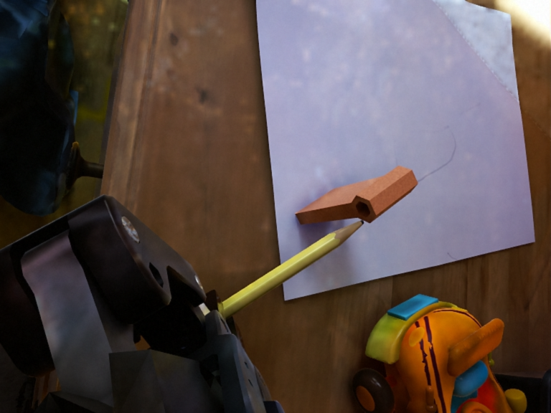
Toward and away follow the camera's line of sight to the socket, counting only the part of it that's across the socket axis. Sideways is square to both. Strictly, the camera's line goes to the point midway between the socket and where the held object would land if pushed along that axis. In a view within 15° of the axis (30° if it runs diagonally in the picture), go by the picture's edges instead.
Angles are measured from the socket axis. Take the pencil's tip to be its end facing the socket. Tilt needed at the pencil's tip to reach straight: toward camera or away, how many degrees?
Away, 18°
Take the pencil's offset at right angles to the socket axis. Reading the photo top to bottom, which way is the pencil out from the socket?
Toward the bottom
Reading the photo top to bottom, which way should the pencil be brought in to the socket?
Toward the top
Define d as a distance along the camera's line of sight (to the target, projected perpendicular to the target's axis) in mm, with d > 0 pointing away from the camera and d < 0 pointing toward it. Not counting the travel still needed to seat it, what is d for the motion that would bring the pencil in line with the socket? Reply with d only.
-2.7
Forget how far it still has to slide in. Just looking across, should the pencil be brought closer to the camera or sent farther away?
closer
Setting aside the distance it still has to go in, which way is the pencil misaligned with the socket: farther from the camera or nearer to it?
Farther
